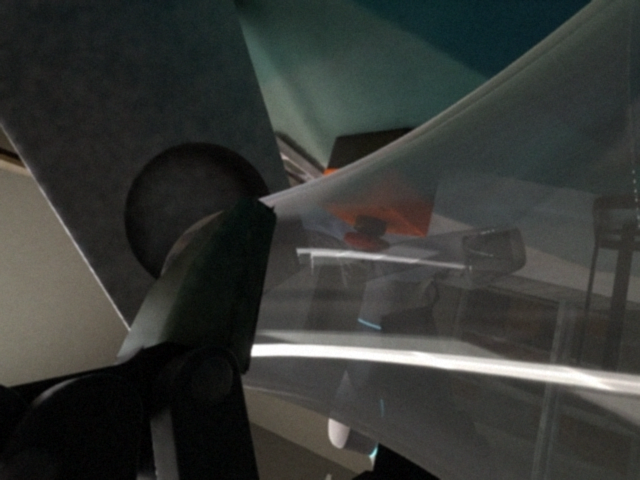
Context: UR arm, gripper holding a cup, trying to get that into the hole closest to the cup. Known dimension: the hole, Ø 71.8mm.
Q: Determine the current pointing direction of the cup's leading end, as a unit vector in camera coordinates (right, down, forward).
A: [-0.72, 0.12, 0.69]

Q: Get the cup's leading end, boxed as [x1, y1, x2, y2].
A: [157, 211, 302, 376]

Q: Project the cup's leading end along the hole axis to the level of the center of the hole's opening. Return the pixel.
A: [219, 279]

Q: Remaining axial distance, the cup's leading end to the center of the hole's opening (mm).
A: 24 mm

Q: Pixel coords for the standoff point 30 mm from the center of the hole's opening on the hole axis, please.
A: [242, 222]

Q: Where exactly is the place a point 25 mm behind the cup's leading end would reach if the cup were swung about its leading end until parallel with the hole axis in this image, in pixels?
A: [275, 303]

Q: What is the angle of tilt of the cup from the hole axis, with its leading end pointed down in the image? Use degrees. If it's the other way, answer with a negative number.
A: 13

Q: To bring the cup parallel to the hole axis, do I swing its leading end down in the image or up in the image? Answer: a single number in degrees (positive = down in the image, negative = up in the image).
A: -13

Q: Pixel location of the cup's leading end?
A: [243, 289]

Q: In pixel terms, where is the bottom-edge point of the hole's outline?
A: [188, 292]

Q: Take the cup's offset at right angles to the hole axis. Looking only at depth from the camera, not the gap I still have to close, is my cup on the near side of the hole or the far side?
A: It's on the far side.

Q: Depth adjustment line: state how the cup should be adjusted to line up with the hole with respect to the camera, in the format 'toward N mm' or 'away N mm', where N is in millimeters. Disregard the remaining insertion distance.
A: toward 13 mm

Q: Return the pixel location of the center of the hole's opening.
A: [211, 219]

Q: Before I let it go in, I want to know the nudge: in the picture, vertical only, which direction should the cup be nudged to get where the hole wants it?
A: Up

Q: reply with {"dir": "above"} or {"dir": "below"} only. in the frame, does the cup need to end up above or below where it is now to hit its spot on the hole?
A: {"dir": "above"}
